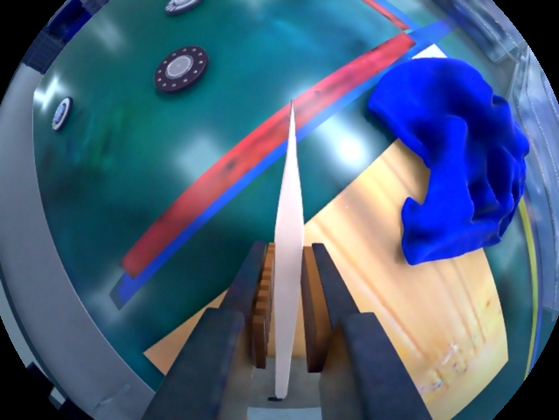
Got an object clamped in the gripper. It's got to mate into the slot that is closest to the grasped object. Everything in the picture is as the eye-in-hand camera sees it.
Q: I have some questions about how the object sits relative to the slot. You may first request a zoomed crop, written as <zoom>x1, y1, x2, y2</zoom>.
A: <zoom>240, 320, 340, 420</zoom>
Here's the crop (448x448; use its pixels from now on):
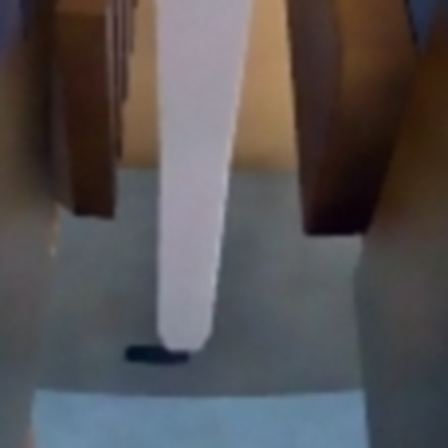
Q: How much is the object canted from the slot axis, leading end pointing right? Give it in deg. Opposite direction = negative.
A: -0.1
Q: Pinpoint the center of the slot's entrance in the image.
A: (156,355)
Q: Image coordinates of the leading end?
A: (183,344)
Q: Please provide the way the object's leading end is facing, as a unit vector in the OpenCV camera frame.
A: [-0.04, 1.00, -0.02]
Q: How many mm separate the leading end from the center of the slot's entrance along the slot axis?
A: 1.8 mm
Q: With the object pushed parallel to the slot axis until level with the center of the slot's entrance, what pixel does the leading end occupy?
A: (182,353)
